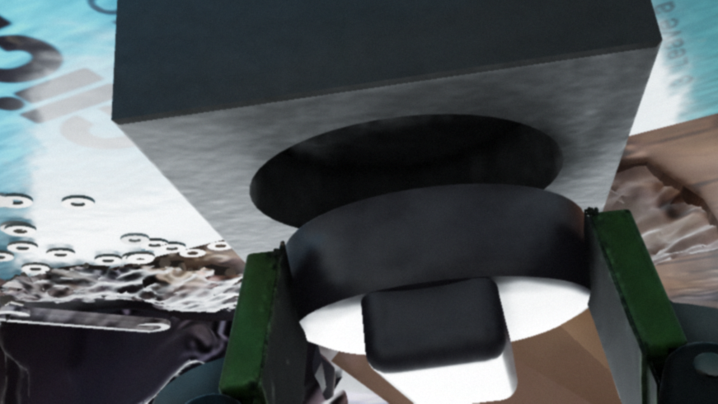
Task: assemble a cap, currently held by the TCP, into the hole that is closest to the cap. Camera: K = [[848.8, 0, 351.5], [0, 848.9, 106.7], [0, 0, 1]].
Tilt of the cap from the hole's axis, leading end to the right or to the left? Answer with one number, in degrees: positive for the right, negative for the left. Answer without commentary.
0

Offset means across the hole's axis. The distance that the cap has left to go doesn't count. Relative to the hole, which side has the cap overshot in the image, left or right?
Right

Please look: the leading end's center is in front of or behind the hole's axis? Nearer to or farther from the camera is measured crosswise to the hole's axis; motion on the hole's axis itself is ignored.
behind

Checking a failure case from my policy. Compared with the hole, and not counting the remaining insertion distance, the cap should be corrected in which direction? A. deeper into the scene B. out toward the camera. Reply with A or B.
B

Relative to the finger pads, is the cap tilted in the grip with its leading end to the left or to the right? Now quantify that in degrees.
left, 1°
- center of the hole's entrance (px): [406, 184]
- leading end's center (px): [433, 239]
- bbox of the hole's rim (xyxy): [249, 113, 562, 235]
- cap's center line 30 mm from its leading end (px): [453, 389]
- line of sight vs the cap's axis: 72°
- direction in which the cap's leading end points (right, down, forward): [-0.08, -0.89, 0.45]
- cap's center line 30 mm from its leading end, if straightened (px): [453, 389]
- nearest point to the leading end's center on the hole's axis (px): [411, 225]
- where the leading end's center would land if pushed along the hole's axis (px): [428, 200]
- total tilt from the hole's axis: 0°
